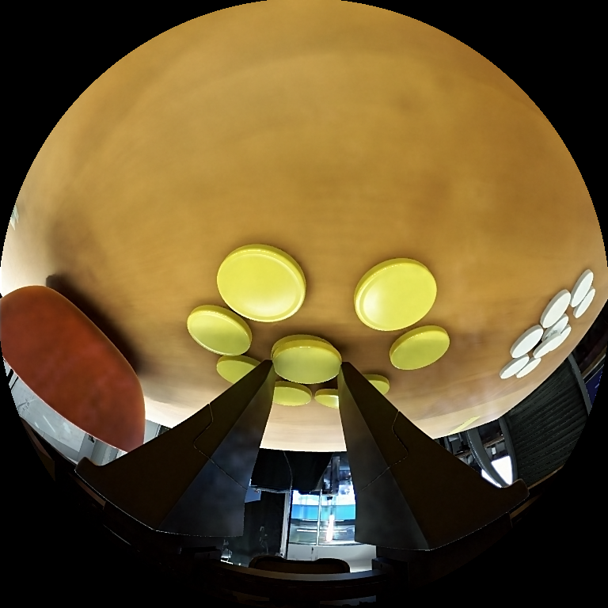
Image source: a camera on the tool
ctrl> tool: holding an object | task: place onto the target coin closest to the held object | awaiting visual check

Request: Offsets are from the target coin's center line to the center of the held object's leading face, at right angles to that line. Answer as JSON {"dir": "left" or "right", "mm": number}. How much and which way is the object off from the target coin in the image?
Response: {"dir": "right", "mm": 2}
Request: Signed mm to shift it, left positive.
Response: 2 mm
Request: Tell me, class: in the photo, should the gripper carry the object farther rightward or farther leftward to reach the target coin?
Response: It should carry it farther leftward.
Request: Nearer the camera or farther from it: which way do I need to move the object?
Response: Farther from it.
